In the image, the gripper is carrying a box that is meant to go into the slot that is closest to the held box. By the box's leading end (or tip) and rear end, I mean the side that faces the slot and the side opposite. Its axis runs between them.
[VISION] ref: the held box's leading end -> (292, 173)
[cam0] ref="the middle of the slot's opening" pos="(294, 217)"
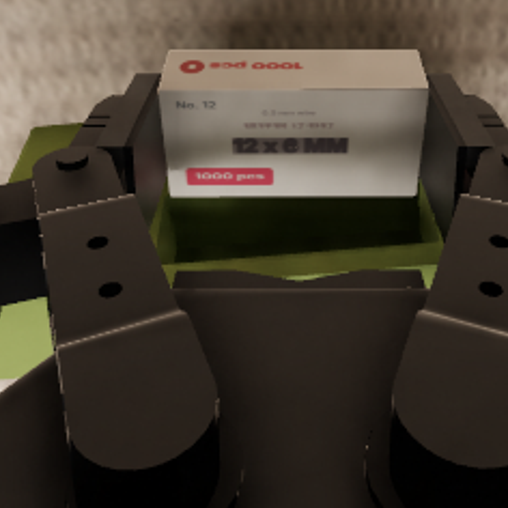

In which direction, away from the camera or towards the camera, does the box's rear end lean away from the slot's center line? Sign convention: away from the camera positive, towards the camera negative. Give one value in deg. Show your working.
If it were straight, the box would be seen about 47° from end-on
It's seen about 47° from end-on
Its rear end leans 47 - 47 = 0°
So: 0
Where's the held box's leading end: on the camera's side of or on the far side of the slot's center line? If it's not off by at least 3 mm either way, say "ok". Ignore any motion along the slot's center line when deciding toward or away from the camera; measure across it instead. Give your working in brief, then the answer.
Leading end at (292, 173), slot at (294, 217)
Gap along the axis ≈ 3.2 mm
Pushed straight in, it lands at (293, 184)
Its miss has a component of 32.8 px away from the camera
Scale that way ≈ 3.22 px/mm
Offset = 32.8 / 3.22 = 10.2 mm
So: far side
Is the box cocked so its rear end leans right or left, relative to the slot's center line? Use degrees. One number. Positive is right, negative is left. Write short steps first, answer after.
Leading end at (292, 173)
20 mm back along its center line: (293, 105)
If it were straight, that would be at (286, 105)
The difference has a component of 6.8 px right
At about 4.57 px/mm, that's 6.8 / 4.57 = 1.5 mm
Its rear end leans asin(1.5 / 20) = 4° that way, so its leading end points left
So: +4
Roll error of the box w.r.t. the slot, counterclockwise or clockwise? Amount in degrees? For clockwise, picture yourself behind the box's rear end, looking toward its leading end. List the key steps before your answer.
Across its leading end, its midline runs from (174, 174) to (411, 173)
Matched to the slot, that would run from (173, 177) to (410, 170)
So it's rolled about 2° clockwise
So: clockwise, 2°
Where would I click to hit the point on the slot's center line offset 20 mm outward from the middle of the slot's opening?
(288, 147)
